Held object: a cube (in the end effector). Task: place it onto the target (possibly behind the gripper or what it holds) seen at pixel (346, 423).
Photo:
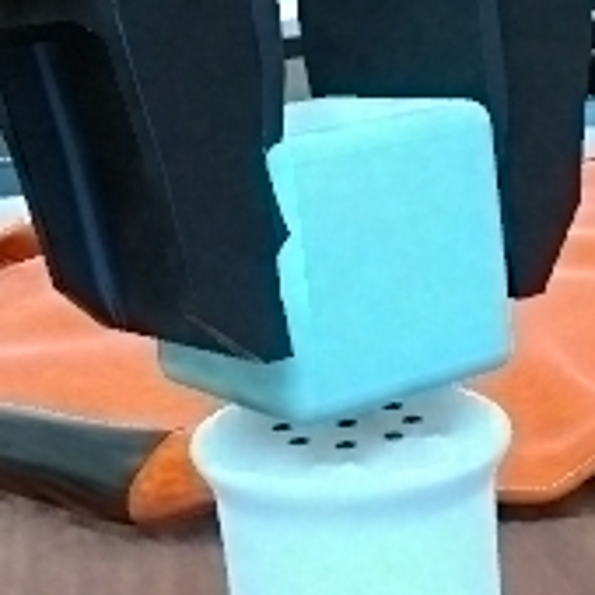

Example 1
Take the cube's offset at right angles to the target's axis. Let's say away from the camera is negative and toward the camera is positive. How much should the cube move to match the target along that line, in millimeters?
+1.7 mm
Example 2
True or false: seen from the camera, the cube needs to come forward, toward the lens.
True
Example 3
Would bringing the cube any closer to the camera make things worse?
No
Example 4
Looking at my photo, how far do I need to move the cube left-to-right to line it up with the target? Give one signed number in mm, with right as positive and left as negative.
+0.9 mm
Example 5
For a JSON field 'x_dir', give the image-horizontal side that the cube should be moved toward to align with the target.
right
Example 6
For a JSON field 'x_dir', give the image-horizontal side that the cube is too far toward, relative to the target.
left
